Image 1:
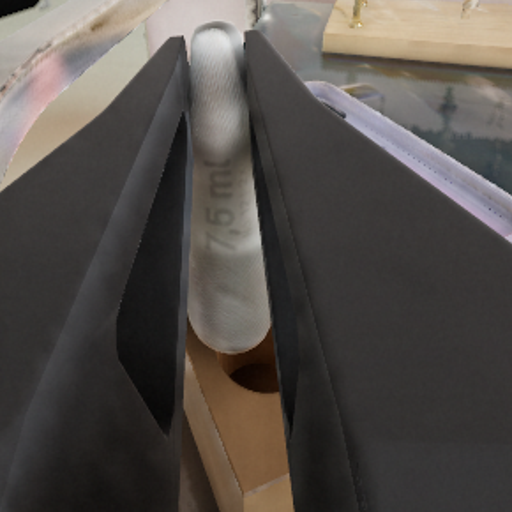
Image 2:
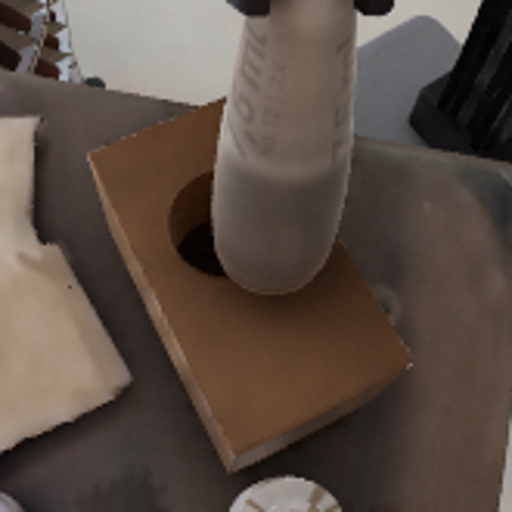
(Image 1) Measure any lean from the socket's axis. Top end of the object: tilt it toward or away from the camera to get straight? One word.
away

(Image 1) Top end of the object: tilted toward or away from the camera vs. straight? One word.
toward

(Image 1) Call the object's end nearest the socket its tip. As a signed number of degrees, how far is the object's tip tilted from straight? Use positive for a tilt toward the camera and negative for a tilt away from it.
-6.5°

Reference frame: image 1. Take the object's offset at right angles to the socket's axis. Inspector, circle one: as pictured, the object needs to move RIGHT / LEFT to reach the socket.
Right

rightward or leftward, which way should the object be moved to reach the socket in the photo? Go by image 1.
rightward

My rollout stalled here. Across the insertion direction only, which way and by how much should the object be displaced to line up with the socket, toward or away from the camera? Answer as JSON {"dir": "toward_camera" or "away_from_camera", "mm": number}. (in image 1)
{"dir": "toward_camera", "mm": 7}
